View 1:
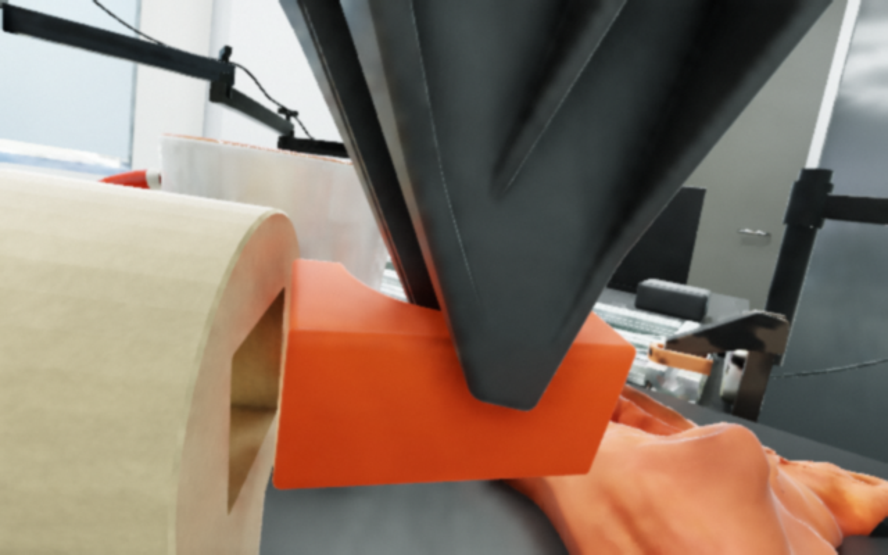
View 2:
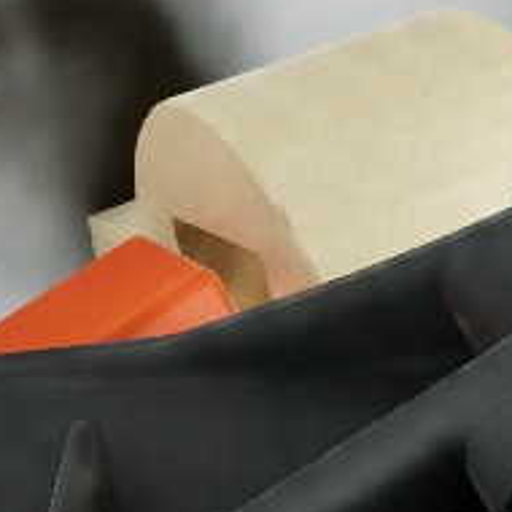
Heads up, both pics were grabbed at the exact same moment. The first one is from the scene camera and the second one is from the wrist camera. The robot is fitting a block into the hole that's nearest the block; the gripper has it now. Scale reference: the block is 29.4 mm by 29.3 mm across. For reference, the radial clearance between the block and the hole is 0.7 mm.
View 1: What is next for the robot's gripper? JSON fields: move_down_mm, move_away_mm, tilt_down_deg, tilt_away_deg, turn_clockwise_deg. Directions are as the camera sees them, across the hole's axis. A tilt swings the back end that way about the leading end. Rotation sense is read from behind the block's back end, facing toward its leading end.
{"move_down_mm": 4.9, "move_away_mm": 7.4, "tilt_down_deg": 5, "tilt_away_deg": -12, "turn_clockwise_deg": 2}

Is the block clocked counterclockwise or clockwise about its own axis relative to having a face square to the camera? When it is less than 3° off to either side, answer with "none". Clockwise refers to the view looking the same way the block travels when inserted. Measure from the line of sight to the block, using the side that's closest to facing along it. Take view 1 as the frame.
Counterclockwise

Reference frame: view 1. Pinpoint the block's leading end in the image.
[282, 363]

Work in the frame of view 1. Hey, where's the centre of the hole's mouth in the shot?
[259, 389]

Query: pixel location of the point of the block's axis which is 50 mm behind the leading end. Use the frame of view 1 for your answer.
[534, 371]

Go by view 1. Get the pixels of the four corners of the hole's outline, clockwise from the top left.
[285, 284], [277, 410], [227, 519], [231, 357]

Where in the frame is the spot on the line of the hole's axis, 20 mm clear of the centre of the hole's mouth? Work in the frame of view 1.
[366, 401]

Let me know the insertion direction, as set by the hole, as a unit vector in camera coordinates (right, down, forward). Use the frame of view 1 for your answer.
[-0.98, -0.14, -0.11]

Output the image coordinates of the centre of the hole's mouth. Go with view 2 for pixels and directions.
[240, 337]

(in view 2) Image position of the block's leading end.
[227, 341]

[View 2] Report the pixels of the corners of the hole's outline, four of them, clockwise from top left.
[169, 214], [260, 254], [319, 473], [223, 405]

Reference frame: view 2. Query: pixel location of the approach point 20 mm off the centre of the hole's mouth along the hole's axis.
[105, 395]

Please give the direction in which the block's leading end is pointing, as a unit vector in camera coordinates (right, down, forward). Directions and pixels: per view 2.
[0.79, -0.51, 0.33]

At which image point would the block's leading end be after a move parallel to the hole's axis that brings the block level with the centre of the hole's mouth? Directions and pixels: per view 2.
[259, 327]

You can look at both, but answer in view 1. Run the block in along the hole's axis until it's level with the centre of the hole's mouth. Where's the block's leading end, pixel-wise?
[255, 360]
